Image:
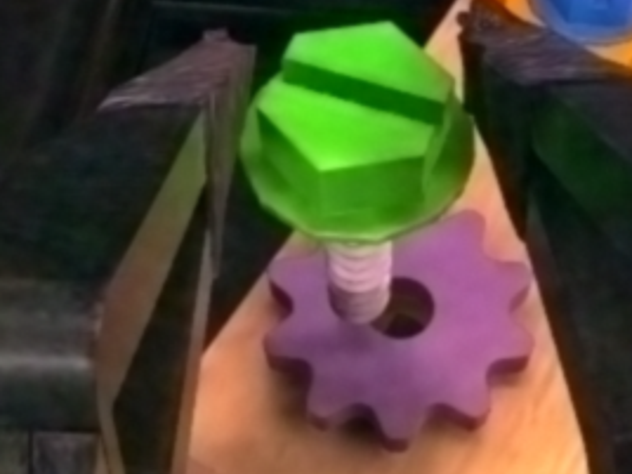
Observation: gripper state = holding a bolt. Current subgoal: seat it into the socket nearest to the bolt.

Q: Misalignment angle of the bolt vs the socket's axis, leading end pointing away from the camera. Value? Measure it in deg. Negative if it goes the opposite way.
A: -2
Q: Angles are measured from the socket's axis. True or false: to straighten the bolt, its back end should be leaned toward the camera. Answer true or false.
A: true
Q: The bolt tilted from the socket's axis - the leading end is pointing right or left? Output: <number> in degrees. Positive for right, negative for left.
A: 0
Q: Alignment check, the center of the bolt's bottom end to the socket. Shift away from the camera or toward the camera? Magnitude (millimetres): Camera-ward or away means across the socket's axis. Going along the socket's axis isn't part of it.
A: away, 5.3 mm
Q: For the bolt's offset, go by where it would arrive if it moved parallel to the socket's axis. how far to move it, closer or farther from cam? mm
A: farther, 5.3 mm
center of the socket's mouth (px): [399, 307]
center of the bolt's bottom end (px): [358, 298]
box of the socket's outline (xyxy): [365, 276, 434, 338]
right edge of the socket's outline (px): [434, 307]
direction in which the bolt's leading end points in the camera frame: [0.08, 0.65, 0.75]
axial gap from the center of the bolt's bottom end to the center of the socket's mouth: 14.8 mm
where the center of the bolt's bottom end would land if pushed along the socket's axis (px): [359, 331]
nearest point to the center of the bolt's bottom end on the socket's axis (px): [402, 273]
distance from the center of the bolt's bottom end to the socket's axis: 9.4 mm
